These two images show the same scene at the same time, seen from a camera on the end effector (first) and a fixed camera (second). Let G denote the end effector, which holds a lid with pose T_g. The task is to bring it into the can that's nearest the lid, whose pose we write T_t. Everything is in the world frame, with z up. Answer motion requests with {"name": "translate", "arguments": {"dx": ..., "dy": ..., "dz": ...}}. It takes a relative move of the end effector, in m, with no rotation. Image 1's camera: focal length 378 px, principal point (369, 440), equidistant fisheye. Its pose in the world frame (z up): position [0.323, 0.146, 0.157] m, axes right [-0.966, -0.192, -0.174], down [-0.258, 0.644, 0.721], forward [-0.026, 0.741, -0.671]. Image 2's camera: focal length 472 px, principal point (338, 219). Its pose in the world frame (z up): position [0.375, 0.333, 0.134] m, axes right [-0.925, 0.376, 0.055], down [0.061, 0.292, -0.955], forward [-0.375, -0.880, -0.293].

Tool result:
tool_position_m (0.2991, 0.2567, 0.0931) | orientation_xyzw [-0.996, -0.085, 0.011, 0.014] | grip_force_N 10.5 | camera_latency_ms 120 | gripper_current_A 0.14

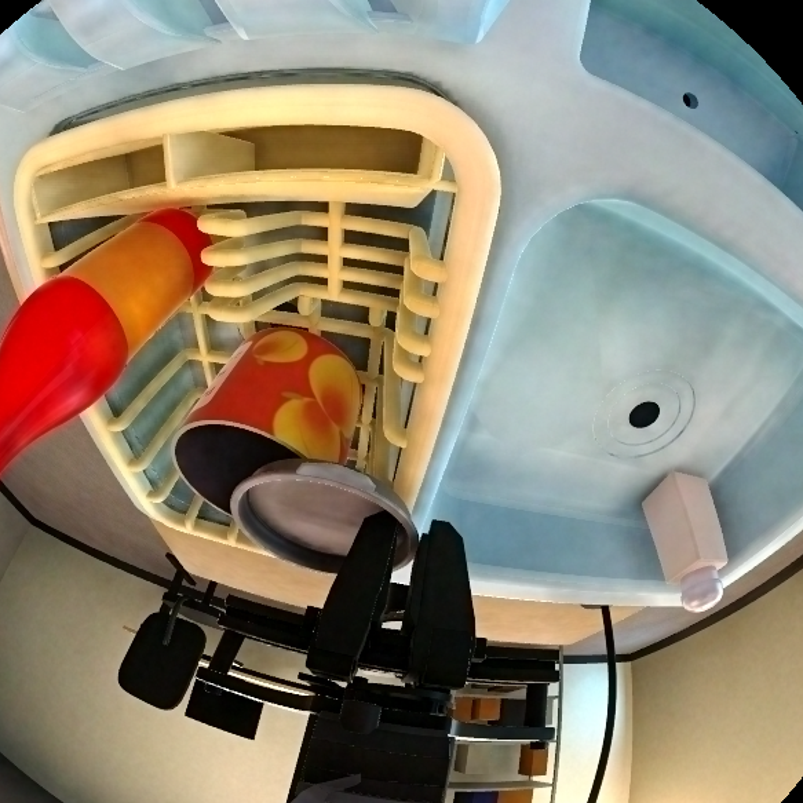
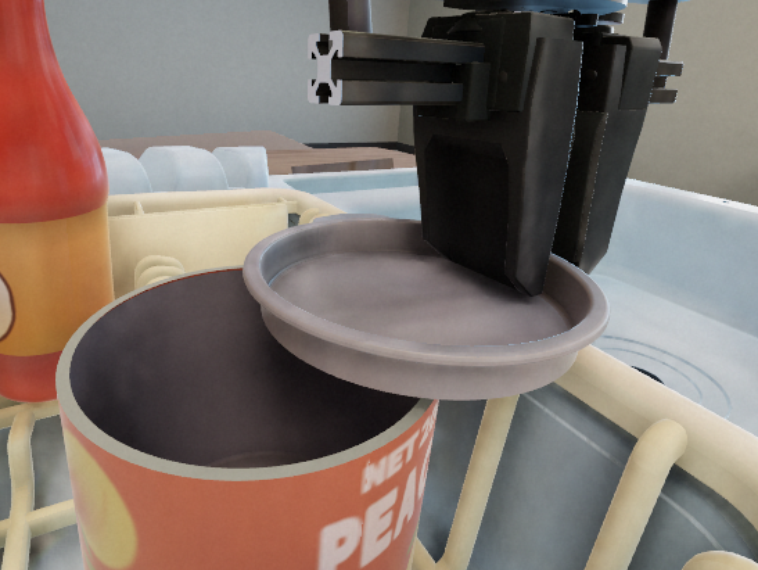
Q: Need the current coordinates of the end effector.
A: (0.2991, 0.2567, 0.0931)
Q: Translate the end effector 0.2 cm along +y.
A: {"name": "translate", "arguments": {"dx": 0.0000, "dy": 0.0020, "dz": 0.0000}}
